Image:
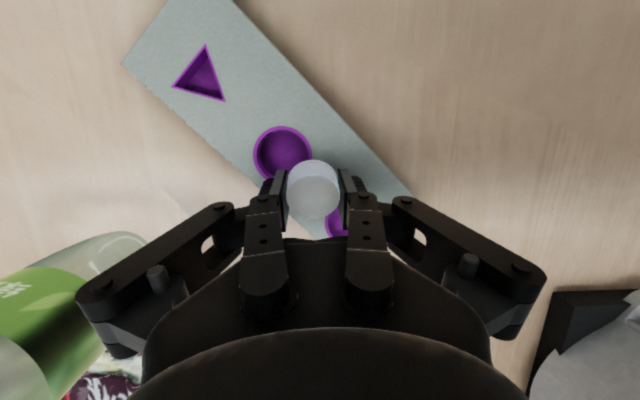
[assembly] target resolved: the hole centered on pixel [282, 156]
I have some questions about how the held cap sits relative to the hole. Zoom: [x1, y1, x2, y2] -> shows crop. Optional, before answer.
[210, 60, 420, 270]
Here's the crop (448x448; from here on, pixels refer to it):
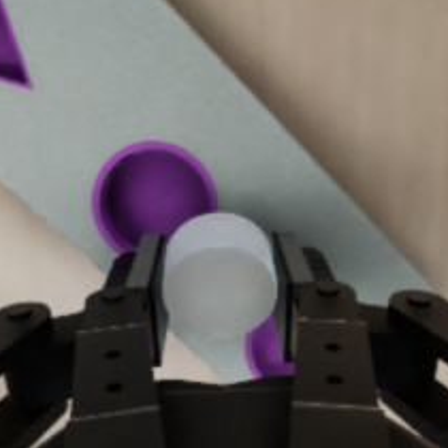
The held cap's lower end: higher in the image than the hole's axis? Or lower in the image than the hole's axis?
lower
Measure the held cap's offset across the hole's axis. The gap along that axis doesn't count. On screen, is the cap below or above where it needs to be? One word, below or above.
below
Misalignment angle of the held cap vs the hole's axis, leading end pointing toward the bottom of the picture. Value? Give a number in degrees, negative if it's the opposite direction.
-19.0
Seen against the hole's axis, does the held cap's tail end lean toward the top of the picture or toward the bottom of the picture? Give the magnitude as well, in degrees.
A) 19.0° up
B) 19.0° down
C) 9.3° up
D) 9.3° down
B
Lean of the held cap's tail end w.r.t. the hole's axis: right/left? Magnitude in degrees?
right, 0.3°
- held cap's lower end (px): (219, 261)
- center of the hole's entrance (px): (155, 205)
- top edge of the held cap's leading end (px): (218, 212)
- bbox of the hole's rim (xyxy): [99, 148, 210, 260]
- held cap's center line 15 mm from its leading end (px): (220, 290)
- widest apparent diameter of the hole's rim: 113 px
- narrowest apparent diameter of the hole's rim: 109 px
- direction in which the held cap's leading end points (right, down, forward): [-0.04, -0.57, 0.82]
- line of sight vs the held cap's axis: 30.5°
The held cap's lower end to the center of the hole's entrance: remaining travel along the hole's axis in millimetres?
Unclear from nearly end-on: roughly 0 to 12 mm. A look from the side would help.
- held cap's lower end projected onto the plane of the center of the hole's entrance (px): (218, 255)
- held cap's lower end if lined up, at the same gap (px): (151, 209)
